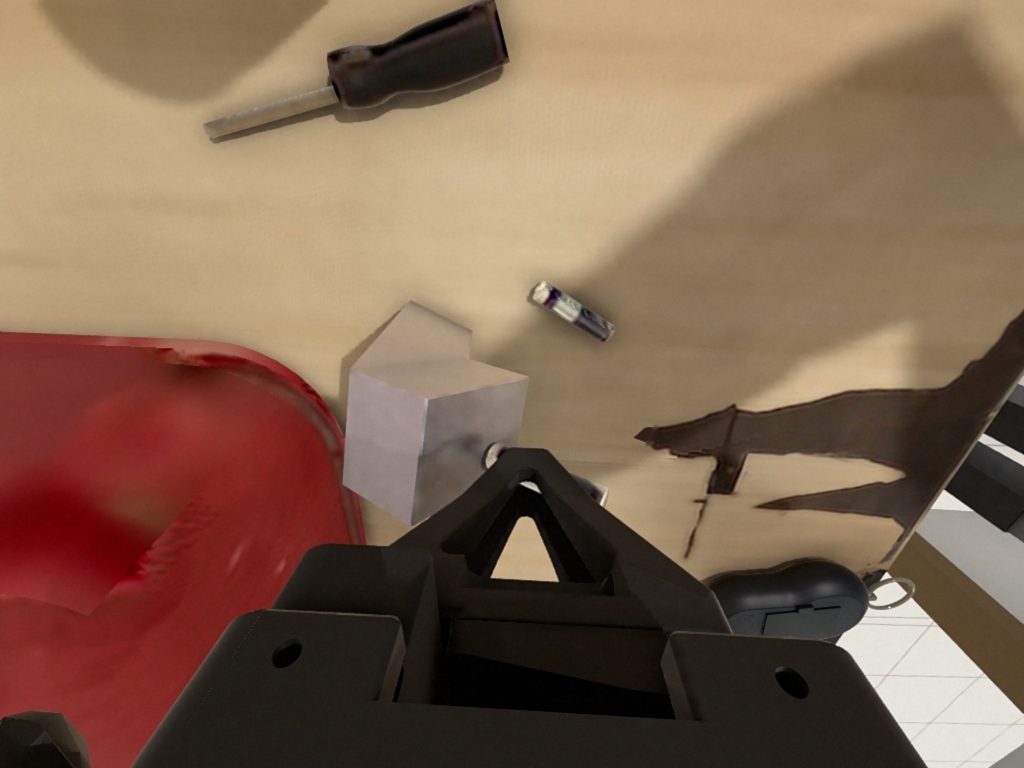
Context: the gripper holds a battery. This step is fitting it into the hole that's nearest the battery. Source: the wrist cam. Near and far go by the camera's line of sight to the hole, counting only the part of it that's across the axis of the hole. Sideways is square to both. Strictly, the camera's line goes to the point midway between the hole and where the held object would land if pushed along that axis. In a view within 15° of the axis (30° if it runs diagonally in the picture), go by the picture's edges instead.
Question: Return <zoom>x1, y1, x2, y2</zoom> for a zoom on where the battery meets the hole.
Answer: <zoom>450, 410, 550, 510</zoom>
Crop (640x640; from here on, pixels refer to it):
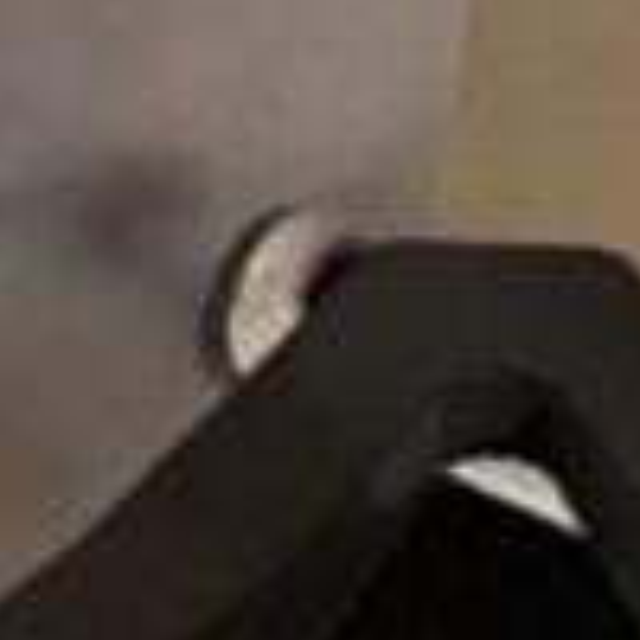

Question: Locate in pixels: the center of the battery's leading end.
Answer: (264, 287)

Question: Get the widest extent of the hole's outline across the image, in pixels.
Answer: 201

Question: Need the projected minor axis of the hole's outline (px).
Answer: 94

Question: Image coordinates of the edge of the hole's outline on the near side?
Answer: (212, 278)

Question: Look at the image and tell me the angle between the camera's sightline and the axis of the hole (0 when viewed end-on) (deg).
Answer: 61.3

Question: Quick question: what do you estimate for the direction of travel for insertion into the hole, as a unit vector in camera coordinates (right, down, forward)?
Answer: [-0.83, -0.26, 0.49]

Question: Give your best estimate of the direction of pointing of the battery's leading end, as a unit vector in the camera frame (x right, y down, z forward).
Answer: [-0.83, -0.26, 0.49]

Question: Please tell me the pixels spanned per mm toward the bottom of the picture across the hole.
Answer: 17.5

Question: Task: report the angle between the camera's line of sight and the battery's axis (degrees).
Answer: 61.5

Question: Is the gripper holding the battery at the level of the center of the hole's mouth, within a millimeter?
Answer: yes

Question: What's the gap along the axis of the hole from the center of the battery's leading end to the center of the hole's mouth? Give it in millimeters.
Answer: 0.3 mm

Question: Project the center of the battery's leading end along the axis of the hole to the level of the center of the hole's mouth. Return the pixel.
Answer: (261, 285)
